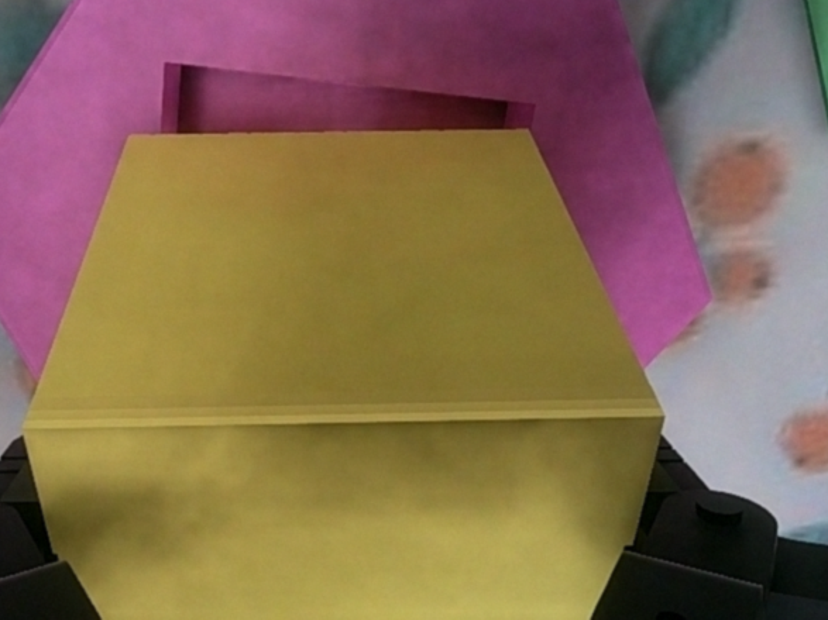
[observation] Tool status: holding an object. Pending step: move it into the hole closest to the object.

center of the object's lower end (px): [332, 297]
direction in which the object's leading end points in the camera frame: [-0.01, -0.53, 0.85]
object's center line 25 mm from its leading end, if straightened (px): [333, 362]
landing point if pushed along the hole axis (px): [331, 277]
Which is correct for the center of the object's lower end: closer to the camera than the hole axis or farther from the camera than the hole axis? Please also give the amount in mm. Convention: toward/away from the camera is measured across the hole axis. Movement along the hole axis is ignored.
3.9 mm farther
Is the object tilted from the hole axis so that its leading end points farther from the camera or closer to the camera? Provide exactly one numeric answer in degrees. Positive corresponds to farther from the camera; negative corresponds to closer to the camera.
-11.9
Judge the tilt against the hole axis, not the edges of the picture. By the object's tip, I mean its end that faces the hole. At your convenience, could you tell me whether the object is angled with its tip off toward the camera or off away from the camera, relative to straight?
Toward
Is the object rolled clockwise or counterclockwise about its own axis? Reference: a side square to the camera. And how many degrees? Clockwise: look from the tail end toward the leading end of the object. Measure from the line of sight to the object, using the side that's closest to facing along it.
0.8° clockwise
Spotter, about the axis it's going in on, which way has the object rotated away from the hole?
Counterclockwise
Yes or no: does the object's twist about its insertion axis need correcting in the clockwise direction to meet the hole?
Yes
